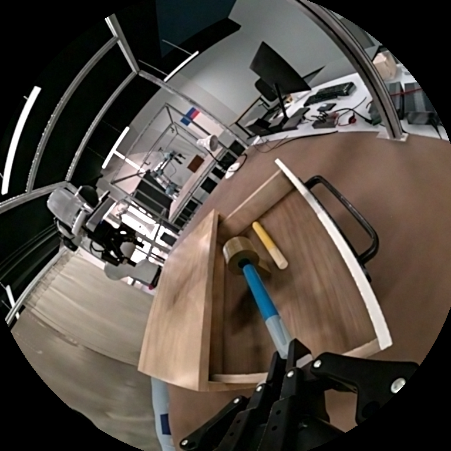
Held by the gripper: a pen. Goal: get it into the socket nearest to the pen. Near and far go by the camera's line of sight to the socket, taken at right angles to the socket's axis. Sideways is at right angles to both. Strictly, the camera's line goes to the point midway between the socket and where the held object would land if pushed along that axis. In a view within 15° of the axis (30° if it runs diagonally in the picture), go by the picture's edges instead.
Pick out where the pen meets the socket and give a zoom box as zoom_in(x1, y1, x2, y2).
zoom_in(220, 220, 320, 320)
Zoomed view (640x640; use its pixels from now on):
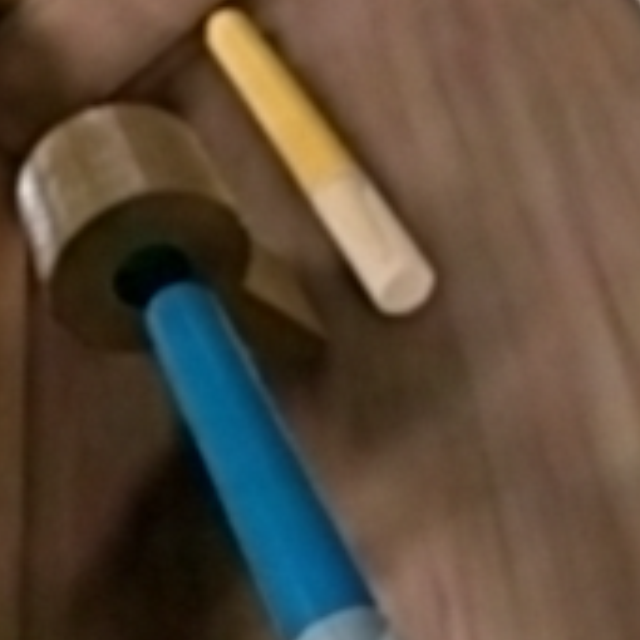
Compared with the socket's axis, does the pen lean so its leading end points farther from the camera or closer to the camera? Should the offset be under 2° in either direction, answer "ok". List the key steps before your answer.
If it were straight, the pen would be seen about 45° from end-on
It's seen about 38° from end-on
Its back end leans 45 - 38 = 7° closer to the camera, so its leading end points farther from the camera
Final answer: farther
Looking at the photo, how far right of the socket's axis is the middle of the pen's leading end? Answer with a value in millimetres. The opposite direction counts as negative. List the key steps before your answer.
Leading end at (176, 306), socket at (151, 276)
Gap along the axis ≈ 11.2 mm
Pushed straight in, it lands at (162, 273)
Its miss has a component of 11.0 px right
Scale that way ≈ 4.61 px/mm
Offset = 11.0 / 4.61 = 2.4 mm
Final answer: 2.4
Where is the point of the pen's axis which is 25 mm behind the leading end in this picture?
(211, 377)
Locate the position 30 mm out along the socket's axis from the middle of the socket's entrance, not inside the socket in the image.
(191, 370)
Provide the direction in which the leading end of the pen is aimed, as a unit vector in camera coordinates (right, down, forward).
[-0.15, -0.33, 0.93]
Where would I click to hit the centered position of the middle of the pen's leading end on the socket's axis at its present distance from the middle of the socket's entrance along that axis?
(166, 309)
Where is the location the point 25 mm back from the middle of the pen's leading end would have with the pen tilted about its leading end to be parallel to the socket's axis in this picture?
(213, 388)
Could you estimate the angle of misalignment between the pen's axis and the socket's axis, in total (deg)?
7
